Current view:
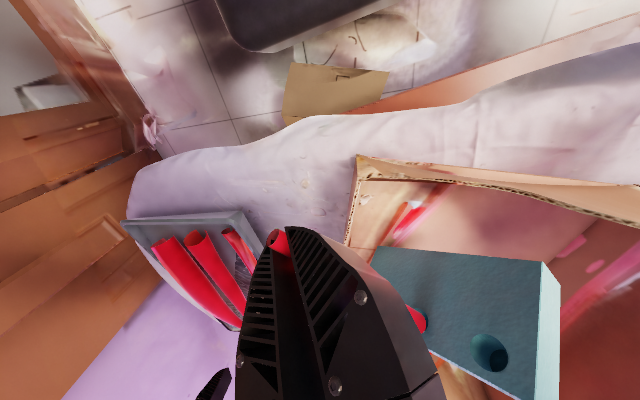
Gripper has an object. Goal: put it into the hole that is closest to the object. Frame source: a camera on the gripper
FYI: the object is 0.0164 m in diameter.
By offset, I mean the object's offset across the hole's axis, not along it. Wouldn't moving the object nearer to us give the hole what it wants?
No
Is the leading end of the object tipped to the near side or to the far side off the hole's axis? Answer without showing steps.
far side
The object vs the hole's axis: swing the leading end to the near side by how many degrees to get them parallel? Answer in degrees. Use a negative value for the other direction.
8
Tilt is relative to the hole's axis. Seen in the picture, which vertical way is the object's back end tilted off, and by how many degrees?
Down, 2°
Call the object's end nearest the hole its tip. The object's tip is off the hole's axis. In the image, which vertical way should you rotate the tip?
Down
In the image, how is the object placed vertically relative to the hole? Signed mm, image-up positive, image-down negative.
-2 mm
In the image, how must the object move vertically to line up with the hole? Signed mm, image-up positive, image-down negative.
+2 mm
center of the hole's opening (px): (416, 320)
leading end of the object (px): (414, 322)
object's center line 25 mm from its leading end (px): (398, 312)
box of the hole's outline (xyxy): [406, 308, 428, 334]
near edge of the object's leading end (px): (425, 329)
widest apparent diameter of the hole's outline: 26 px
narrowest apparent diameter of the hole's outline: 22 px
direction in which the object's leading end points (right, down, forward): [0.69, 0.57, 0.45]
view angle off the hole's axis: 34°
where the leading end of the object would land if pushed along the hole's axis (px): (417, 324)
